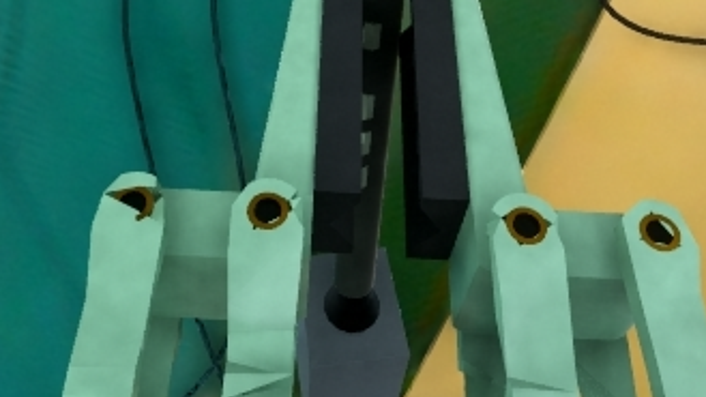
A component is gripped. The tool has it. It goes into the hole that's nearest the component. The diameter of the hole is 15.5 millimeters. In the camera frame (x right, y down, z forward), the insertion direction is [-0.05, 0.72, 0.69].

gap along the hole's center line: 14 mm

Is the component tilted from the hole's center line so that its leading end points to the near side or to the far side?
near side

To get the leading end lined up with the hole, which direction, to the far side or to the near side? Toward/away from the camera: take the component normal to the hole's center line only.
far side

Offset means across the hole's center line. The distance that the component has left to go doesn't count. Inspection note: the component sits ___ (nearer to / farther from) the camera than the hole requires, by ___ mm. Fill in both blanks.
Nearer to, 2 mm
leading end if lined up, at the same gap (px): [355, 279]
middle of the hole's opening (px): [351, 305]
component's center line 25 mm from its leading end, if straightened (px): [360, 233]

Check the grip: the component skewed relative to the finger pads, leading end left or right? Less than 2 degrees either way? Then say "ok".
ok
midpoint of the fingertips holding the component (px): [381, 16]
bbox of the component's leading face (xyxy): [333, 270, 373, 300]
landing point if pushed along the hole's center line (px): [349, 310]
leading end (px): [353, 285]
